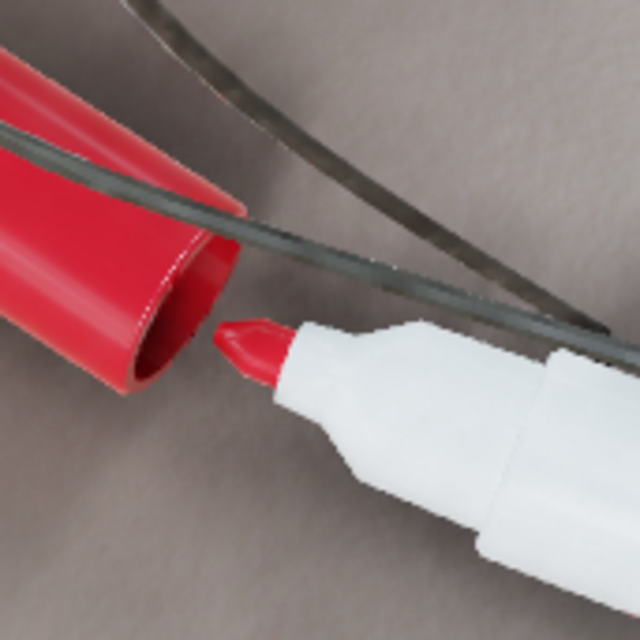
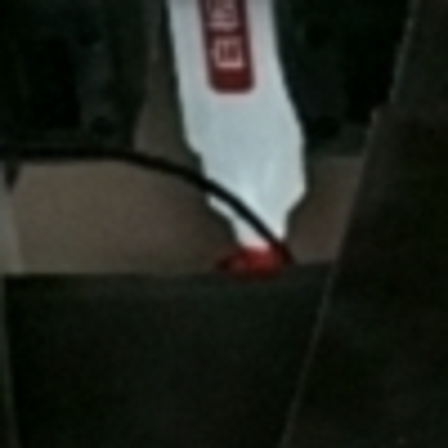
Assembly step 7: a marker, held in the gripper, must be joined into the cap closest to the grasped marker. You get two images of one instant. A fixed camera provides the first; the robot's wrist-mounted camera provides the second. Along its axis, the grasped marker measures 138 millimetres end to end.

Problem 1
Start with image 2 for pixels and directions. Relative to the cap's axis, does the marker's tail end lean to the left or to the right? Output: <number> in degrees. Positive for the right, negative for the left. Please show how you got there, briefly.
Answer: Leading end at [264, 265]
30 mm back along its center line: [245, 94]
If it were straight, that would be at [292, 93]
The difference has a component of 46.4 px to the left
At about 7.67 px/mm, that's 46.4 / 7.67 = 6.0 mm
Its tail end leans asin(6.0 / 30) = 12° that way, so its leading end points to the right
Final answer: -12
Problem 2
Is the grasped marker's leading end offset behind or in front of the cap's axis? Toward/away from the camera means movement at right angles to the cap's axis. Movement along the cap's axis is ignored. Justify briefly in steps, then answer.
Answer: Image 2: leading end at [264, 265], cap at [260, 287]
Image 1: leading end at [217, 332], cap at [187, 303]
Let g be the gap along the axis, d the offset away from image 2's camera, and s the offset to the right in image 2
s ≈ 0.0 mm
In image 2 it looks 3.2 mm out along the axis: 0.76 g + 0.64 d = 3.2
In image 1 it looks 3.0 mm out along the axis: 0.97 g + 0.21 d - 0.08 s = 3.0
Solving: g = 2.7 mm, d = 1.8 mm
Final answer: behind
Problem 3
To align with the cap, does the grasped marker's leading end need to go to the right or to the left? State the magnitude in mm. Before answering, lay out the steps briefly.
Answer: Leading end at [264, 265], cap at [260, 287]
Gap along the axis ≈ 2.7 mm
Pushed straight in, it lands at [262, 279]
Its miss has a component of 0.1 px to the right
Scale that way ≈ 7.14 px/mm
Offset = 0.1 / 7.14 = 0.0 mm
Final answer: 0.0 mm
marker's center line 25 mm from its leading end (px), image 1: [526, 454]
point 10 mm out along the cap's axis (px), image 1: [299, 376]
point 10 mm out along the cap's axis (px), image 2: [269, 233]
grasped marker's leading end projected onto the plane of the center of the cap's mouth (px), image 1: [187, 313]
